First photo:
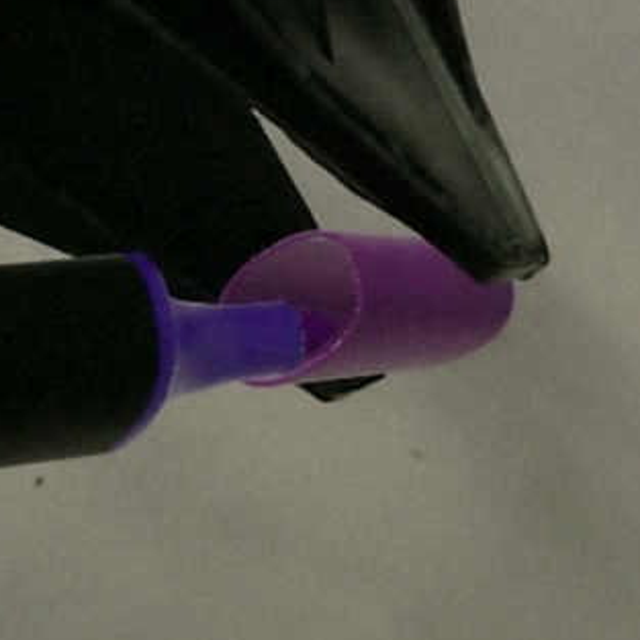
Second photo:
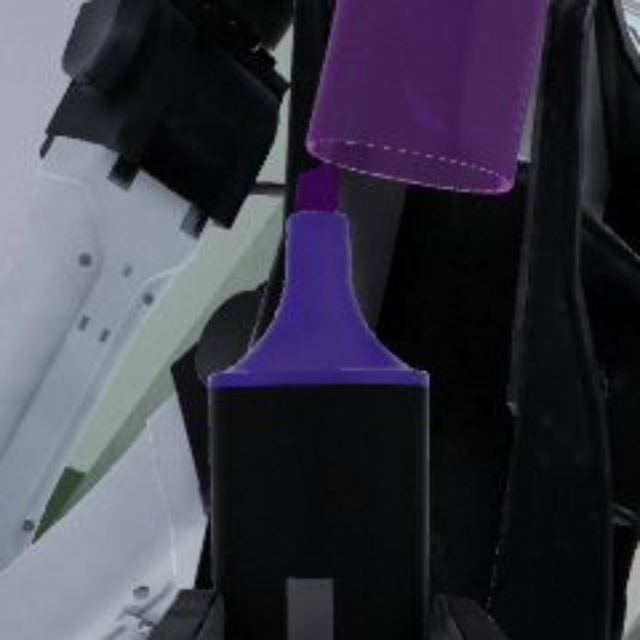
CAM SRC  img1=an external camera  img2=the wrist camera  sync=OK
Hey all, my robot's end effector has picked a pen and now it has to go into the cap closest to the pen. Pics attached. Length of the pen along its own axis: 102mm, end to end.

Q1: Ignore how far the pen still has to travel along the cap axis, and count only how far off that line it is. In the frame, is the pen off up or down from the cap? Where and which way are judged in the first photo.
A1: down

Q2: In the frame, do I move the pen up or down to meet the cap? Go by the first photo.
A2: up

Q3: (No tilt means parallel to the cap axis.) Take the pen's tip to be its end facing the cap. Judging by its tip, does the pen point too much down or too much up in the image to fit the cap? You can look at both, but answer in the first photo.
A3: up

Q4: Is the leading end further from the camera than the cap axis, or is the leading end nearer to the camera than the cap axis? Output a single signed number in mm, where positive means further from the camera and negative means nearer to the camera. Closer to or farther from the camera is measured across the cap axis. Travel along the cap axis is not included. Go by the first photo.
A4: -12.0

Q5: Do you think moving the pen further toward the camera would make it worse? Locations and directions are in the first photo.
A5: Yes

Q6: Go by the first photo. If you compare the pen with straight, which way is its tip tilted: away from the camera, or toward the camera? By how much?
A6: Toward the camera, 12 degrees

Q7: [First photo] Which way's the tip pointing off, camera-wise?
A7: Toward the camera.
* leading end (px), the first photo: [337, 332]
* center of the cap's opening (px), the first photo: [284, 310]
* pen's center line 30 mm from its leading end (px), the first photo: [78, 361]
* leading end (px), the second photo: [318, 163]
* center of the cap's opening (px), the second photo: [408, 167]
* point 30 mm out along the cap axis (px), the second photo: [360, 398]
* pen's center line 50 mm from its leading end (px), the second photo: [320, 565]
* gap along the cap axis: 3.0 mm
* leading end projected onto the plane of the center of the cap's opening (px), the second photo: [323, 138]
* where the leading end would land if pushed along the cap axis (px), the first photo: [355, 331]
